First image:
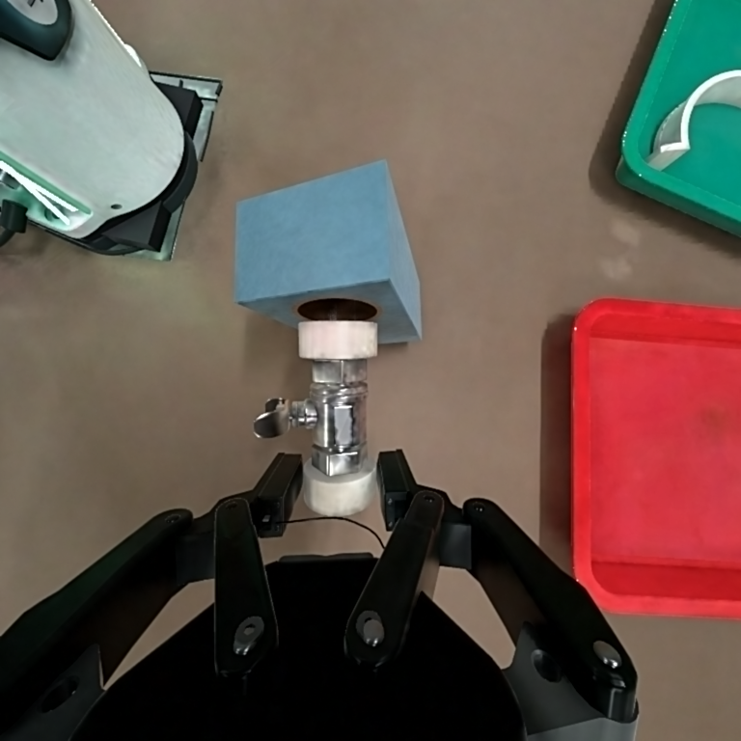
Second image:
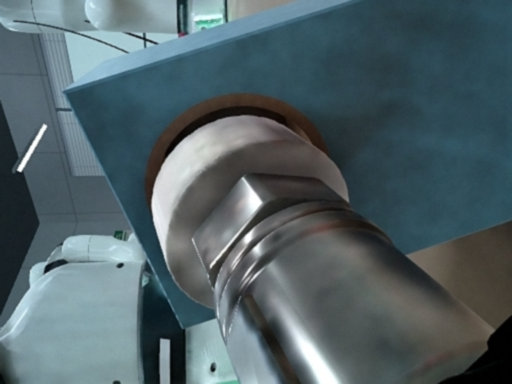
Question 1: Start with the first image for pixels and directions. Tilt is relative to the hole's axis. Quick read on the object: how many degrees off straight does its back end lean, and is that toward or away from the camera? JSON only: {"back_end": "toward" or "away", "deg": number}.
{"back_end": "away", "deg": 12}
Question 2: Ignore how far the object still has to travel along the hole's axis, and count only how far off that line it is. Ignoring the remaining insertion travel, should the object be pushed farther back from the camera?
Yes.
